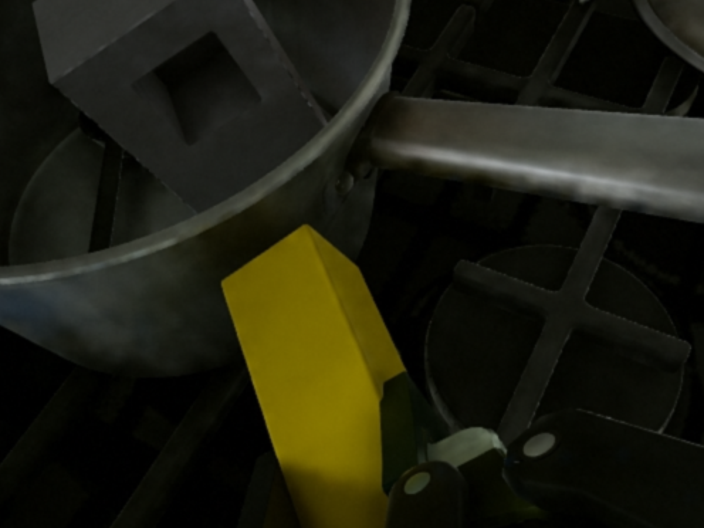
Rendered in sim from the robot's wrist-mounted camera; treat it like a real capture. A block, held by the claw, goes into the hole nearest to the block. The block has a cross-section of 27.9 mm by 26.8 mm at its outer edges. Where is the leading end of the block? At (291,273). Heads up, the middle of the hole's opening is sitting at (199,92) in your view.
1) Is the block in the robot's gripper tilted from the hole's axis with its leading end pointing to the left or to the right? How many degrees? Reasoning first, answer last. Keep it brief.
Leading end at (291,273)
50 mm back along its center line: (360,446)
If it were straight, that would be at (363,445)
The difference has a component of 3.2 px to the left
At about 4.54 px/mm, that's 3.2 / 4.54 = 0.7 mm
Its tail end leans asin(0.7 / 50) = 1° that way, so its leading end points to the right
Answer: right, 1°
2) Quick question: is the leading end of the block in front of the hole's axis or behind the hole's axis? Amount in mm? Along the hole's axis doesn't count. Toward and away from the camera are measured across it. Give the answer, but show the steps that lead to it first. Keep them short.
Leading end at (291,273), hole at (199,92)
Gap along the axis ≈ 73.2 mm
Pushed straight in, it lands at (217,94)
Its miss has a component of 8.4 px away from the viewer
Scale that way ≈ 2.71 px/mm
Offset = 8.4 / 2.71 = 3.1 mm
Answer: behind, 3.1 mm
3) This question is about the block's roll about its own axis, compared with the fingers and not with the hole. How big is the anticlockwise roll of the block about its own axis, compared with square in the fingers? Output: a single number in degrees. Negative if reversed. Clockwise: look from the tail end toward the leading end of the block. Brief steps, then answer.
Across its leading end, its midline runs from (251,300) to (334,245)
Square in the fingers, that would run from (249,299) to (335,246)
So it's rolled about 3° anticlockwise
Answer: 3
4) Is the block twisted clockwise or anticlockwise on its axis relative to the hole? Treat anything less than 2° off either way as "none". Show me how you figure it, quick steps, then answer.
Across its leading end, its midline runs from (251,300) to (334,245)
Matched to the hole, that would run from (248,298) to (336,247)
So it's rolled about 6° anticlockwise
Answer: anticlockwise
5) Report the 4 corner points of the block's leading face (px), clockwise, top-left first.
(218,280), (305,220), (358,266), (280,317)
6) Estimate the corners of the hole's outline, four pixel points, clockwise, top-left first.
(128,85), (212,29), (263,99), (188,147)
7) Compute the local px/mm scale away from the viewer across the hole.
2.7
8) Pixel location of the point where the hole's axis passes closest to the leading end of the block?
(271,273)
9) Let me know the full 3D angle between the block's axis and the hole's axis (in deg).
1°
